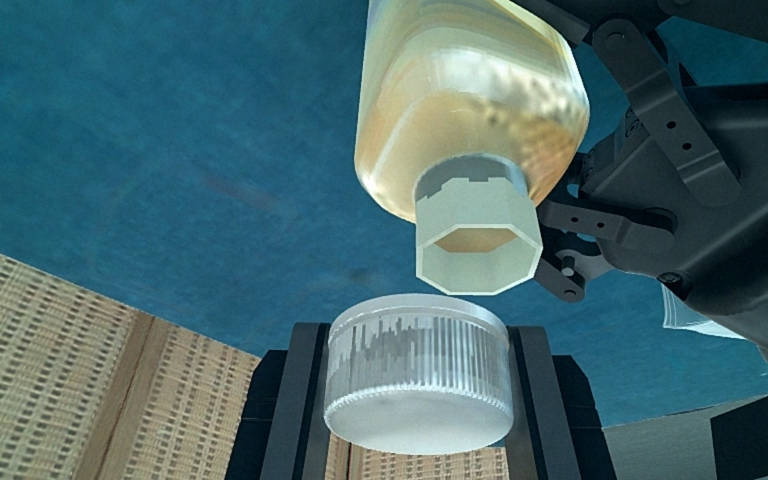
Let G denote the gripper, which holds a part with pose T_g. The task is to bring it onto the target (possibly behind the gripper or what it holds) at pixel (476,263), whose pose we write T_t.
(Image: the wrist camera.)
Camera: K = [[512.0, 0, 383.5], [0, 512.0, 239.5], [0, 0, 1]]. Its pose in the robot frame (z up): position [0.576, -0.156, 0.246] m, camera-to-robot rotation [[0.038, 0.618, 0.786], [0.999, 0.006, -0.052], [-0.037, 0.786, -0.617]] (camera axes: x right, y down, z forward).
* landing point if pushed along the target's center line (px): (417, 251)
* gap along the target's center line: 23.2 mm
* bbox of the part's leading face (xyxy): [329, 292, 508, 378]
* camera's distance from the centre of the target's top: 12.5 cm
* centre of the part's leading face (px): (417, 341)
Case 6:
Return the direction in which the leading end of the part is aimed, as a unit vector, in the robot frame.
[0.01, 0.01, -1.00]
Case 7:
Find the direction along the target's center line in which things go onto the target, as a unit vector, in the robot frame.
[0.00, 0.00, -1.00]
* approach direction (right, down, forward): [0.04, -0.79, 0.62]
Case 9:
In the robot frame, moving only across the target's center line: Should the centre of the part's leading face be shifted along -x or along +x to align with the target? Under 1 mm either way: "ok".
+x
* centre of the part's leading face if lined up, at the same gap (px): (484, 351)
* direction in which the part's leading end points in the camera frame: [0.04, -0.78, 0.63]
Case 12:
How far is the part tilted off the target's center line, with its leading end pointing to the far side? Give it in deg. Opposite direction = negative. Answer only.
+1
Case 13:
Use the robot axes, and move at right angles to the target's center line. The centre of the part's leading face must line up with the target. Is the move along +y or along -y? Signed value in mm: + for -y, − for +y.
-14.2
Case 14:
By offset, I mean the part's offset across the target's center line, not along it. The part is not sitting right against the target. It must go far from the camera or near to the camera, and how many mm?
Far from the camera, by 5.7 mm.
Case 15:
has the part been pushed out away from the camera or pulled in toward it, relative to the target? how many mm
pulled in toward the camera, 5.7 mm
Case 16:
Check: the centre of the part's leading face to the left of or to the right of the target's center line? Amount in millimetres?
13.8 mm left
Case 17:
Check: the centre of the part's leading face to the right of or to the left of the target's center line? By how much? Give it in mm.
13.8 mm left
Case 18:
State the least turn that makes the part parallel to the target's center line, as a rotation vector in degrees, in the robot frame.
[0, 1, 0]
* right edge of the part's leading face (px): (508, 339)
